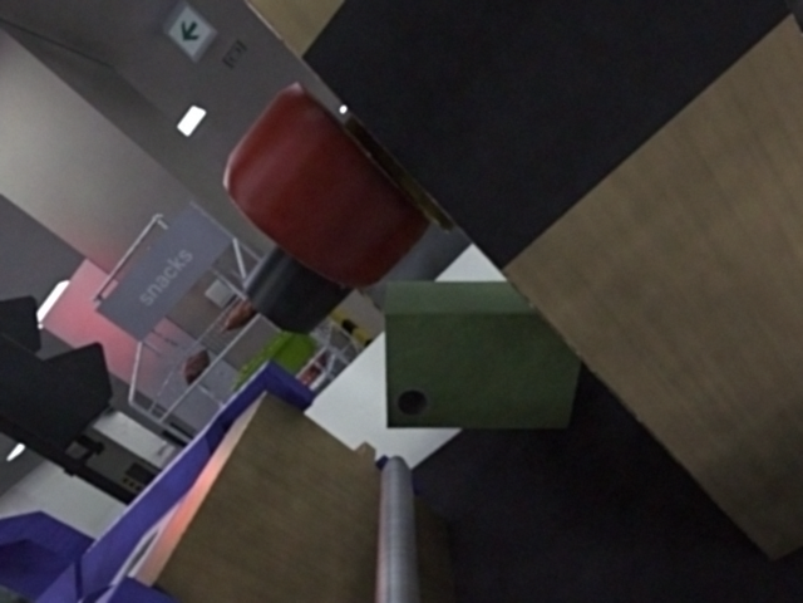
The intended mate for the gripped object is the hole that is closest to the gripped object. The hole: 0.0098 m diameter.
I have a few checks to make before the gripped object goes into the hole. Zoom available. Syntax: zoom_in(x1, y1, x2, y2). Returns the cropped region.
zoom_in(240, 333, 510, 603)
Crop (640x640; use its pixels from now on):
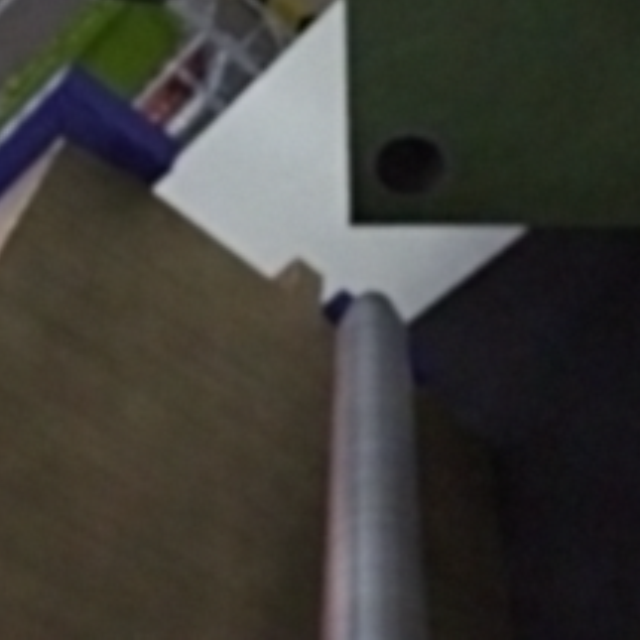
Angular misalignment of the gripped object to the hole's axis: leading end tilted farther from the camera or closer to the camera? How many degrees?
Farther, 8.8°
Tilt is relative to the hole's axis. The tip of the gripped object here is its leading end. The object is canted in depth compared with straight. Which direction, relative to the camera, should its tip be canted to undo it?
Toward the camera
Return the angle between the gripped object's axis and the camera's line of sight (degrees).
36.1°
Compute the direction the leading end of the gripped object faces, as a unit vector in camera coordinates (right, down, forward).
[-0.02, -0.21, 0.98]
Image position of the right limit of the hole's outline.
(445, 164)
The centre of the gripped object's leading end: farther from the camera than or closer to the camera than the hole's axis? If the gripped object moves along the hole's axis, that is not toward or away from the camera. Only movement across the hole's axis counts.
Farther
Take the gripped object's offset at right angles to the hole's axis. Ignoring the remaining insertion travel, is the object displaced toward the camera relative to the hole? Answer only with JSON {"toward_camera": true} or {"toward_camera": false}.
{"toward_camera": false}
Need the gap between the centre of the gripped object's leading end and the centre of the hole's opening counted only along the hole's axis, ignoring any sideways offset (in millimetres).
20 mm
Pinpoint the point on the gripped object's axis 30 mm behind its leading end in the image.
(374, 538)
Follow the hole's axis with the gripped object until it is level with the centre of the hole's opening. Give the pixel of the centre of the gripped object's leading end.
(373, 195)
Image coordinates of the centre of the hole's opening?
(409, 165)
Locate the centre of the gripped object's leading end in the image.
(372, 307)
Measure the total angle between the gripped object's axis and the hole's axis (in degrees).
8.8°
